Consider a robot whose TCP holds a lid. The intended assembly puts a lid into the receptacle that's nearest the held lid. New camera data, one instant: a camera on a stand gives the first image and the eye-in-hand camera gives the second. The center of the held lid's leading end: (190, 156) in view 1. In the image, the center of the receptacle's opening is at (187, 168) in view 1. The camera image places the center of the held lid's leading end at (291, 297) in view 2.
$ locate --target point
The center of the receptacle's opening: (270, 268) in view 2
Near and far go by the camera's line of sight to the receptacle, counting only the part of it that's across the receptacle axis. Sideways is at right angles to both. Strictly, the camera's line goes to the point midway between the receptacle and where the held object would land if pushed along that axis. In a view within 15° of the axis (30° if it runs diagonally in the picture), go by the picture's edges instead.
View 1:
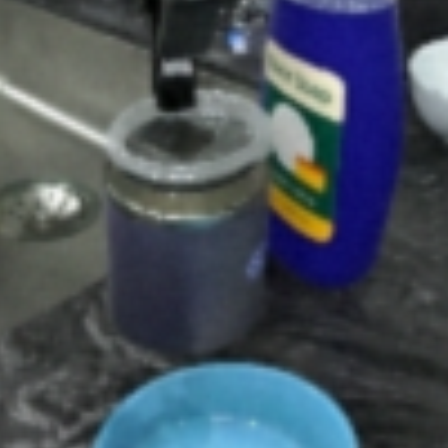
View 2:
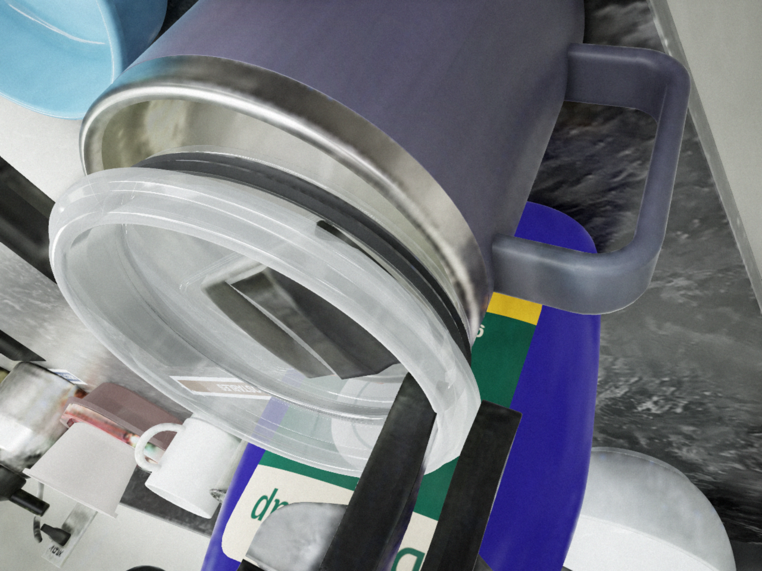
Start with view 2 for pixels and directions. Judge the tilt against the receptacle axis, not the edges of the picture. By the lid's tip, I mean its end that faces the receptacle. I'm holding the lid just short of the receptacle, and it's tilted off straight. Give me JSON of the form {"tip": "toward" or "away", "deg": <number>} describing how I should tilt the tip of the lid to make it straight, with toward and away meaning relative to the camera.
{"tip": "toward", "deg": 3}
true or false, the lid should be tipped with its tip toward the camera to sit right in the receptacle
true
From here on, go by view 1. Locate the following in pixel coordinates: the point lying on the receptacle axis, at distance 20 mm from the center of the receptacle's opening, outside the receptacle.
(187, 136)
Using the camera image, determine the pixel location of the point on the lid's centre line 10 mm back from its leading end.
(189, 140)
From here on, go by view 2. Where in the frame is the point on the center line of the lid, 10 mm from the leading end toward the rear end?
(269, 334)
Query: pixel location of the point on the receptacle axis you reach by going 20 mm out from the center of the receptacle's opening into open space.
(221, 346)
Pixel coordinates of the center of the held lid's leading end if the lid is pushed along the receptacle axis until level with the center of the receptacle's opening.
(298, 285)
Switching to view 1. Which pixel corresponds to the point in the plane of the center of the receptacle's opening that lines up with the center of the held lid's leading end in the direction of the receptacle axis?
(190, 161)
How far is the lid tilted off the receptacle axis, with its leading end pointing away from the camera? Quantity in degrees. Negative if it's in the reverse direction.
-1
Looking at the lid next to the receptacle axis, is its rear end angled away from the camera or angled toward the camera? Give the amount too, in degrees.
away, 1°
